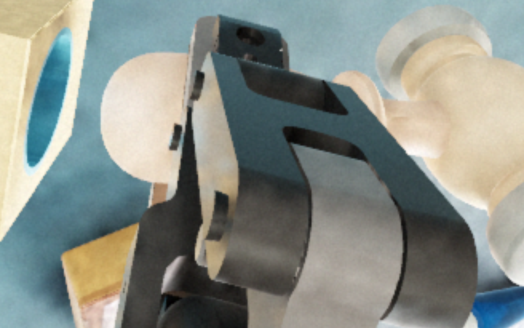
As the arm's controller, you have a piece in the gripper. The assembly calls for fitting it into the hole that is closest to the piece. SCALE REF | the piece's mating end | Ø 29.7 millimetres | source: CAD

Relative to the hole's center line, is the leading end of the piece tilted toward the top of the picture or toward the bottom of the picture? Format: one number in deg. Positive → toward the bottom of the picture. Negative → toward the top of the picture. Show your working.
Leading end at (103, 113)
50 mm back along its center line: (302, 122)
If it were straight, that would be at (322, 166)
The difference has a component of 40.2 px toward the top of the picture
At about 4.39 px/mm, that's 40.2 / 4.39 = 9.2 mm
Its rear end leans asin(9.2 / 50) = 11° that way, so its leading end points toward the bottom of the picture
Answer: 11
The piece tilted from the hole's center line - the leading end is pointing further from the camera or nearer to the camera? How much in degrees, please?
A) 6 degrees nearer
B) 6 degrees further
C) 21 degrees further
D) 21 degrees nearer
D
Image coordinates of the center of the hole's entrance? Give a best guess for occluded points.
(50, 100)
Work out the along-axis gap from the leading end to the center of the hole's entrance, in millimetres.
12.3 mm
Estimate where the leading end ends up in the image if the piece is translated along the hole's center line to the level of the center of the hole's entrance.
(52, 101)
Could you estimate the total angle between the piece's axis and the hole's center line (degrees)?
23 degrees
